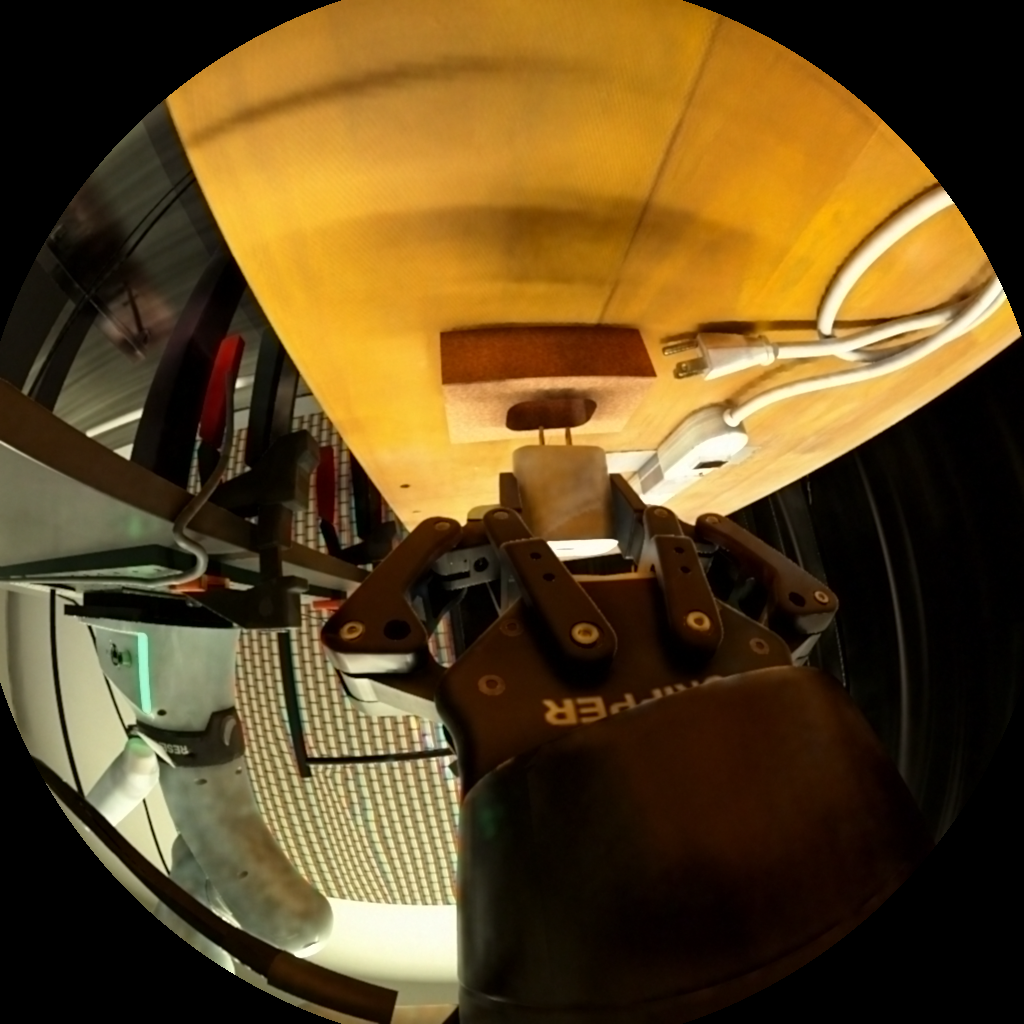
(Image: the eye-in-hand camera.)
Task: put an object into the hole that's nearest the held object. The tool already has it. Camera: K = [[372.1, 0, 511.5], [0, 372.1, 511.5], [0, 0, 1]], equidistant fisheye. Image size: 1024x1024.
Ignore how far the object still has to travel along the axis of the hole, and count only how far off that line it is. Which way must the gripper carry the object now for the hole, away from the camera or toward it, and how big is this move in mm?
Away from the camera, 1.5 mm.

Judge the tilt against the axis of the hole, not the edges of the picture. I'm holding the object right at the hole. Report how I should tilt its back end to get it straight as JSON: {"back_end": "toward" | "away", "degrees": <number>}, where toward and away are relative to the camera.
{"back_end": "away", "degrees": 4}

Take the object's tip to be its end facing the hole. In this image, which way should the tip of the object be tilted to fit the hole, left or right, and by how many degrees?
Left, 4 degrees

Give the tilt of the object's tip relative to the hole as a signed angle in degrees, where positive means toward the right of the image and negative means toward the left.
+4°

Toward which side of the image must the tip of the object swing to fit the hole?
Left
